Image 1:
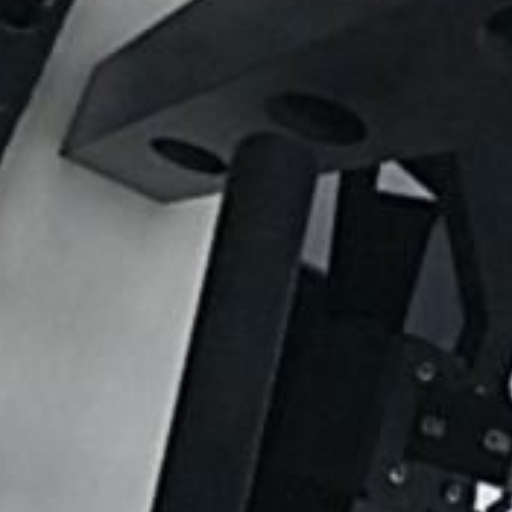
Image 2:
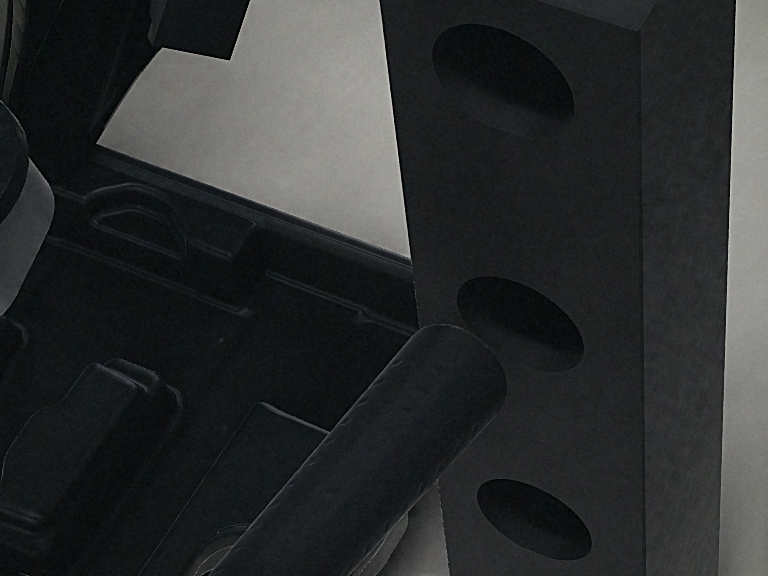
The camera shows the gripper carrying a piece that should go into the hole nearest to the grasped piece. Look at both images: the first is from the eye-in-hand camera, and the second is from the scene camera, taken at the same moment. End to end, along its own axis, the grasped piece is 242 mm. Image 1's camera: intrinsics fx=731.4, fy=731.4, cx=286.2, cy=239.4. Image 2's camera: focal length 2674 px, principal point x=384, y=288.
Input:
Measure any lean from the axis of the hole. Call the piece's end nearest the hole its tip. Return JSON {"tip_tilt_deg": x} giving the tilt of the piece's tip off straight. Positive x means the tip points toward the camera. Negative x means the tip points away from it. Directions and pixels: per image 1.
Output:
{"tip_tilt_deg": -14}
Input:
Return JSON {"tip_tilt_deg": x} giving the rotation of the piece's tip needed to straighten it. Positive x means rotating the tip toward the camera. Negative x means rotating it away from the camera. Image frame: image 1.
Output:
{"tip_tilt_deg": 14}
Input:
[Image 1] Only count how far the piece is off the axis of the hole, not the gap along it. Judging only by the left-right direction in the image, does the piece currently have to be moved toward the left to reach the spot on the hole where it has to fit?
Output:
No
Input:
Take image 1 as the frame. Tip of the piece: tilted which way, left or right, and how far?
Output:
5° to the left
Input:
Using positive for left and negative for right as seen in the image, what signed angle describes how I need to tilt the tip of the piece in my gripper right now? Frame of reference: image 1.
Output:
-5°
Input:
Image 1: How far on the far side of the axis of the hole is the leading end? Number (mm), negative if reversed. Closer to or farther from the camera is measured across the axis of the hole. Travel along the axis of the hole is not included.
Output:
-2.0
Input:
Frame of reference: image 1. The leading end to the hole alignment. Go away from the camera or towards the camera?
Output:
away
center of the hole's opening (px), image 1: x=315, y=120
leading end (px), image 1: x=277, y=155
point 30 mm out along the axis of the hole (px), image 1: x=281, y=227
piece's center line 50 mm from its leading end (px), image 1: x=235, y=340
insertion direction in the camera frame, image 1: [0.29, -0.92, 0.24]
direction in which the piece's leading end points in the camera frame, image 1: [0.18, -0.86, 0.47]
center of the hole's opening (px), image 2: x=520, y=325
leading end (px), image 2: x=461, y=367
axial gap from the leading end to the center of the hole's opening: 13.1 mm
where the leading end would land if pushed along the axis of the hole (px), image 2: x=490, y=318
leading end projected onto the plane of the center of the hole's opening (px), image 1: x=292, y=109
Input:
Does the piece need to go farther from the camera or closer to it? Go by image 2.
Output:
Closer to the camera, by 3.6 mm.
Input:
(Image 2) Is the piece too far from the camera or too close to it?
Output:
Too far from the camera, by 3.6 mm.
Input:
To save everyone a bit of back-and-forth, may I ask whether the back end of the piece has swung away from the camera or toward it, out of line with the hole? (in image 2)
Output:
Toward
